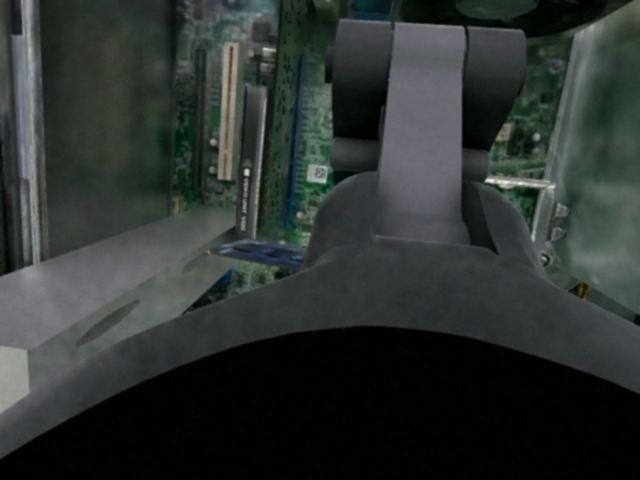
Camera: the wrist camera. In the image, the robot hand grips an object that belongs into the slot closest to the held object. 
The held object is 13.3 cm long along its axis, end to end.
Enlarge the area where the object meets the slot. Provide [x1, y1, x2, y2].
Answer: [130, 180, 330, 380]
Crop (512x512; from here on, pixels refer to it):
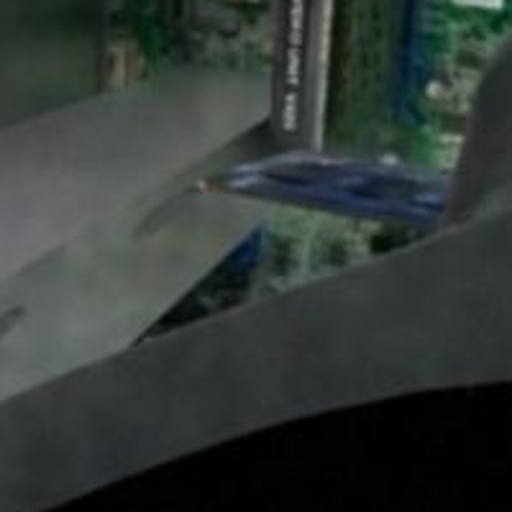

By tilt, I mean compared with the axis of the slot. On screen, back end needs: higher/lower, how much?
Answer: Higher, 3°

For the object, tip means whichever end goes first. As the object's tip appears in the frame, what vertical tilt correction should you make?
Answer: Tip tilted down

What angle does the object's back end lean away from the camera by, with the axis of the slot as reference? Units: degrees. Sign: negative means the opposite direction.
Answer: -16

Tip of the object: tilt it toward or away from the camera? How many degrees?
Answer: Toward, 16°
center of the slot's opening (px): (169, 210)
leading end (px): (252, 166)
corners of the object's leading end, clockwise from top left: (199, 180), (299, 148), (298, 154), (199, 187)
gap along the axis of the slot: 13 mm
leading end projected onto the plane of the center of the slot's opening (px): (178, 157)
